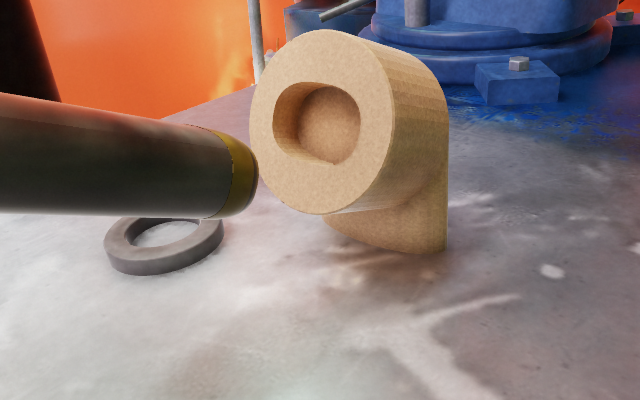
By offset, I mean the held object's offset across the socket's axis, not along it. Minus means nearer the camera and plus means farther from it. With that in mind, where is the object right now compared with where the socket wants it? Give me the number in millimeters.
+4.3 mm
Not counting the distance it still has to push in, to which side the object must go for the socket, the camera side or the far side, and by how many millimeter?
To the camera side, 4.3 mm.
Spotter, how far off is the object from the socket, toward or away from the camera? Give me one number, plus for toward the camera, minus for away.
-4.3 mm
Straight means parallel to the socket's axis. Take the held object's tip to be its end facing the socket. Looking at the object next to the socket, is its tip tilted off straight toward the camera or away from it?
Its tip is tilted off away from the camera.
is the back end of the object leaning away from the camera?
no
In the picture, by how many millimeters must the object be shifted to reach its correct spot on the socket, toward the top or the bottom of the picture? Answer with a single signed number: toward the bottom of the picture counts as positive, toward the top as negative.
-14.4 mm
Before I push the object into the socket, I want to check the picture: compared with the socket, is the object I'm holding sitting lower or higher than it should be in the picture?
lower
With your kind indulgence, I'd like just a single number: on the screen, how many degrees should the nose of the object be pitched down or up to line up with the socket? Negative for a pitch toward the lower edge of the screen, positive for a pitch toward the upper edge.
+5°
